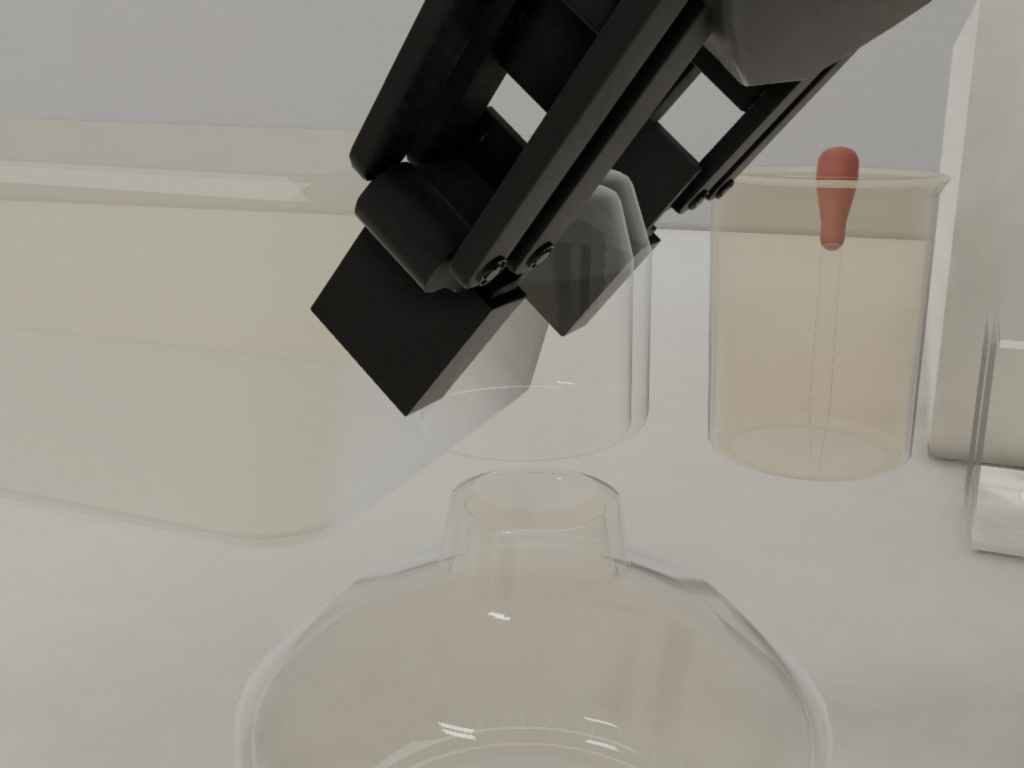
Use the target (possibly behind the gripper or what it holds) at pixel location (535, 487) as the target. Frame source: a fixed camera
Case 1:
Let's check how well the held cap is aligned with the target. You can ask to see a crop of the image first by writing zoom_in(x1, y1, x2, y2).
zoom_in(340, 280, 750, 690)
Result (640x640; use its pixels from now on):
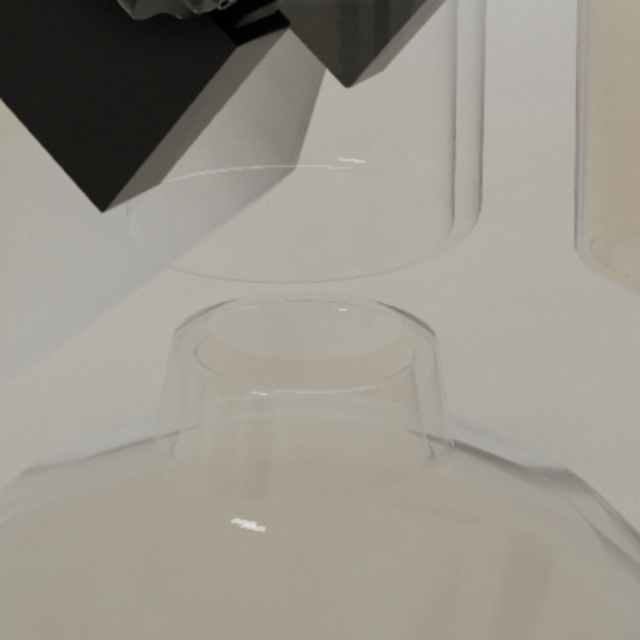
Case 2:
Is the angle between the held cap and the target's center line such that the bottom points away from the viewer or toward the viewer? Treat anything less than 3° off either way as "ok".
ok
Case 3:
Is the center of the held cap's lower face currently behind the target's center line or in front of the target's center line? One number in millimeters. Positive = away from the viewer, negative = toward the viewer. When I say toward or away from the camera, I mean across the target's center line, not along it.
-1.8
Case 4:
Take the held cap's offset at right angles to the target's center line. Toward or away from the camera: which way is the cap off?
Toward the camera
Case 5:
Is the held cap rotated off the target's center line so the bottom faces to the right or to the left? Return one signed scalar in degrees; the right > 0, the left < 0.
1
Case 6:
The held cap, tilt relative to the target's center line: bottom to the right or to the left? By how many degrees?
1° right
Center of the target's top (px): [304, 323]
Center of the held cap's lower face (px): [290, 225]
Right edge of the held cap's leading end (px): [477, 222]
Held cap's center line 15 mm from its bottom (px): [287, 62]
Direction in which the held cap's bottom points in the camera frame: [0.02, 0.96, 0.27]
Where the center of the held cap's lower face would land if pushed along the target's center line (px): [290, 330]
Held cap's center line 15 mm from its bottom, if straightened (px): [291, 61]
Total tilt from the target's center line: 1°
